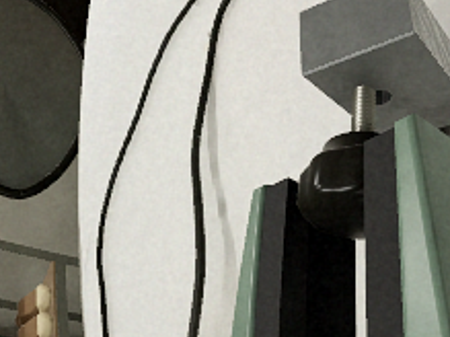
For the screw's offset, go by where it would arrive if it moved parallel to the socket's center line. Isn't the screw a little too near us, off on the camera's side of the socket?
Yes

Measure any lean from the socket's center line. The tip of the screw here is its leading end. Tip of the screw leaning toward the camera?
No

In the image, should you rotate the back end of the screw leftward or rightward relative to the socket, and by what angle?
Rightward, 6.4°

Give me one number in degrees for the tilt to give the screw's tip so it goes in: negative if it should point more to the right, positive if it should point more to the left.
+6.4°

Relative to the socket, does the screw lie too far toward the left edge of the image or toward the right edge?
It lies too far toward the left edge.

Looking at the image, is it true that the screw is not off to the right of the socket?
Yes
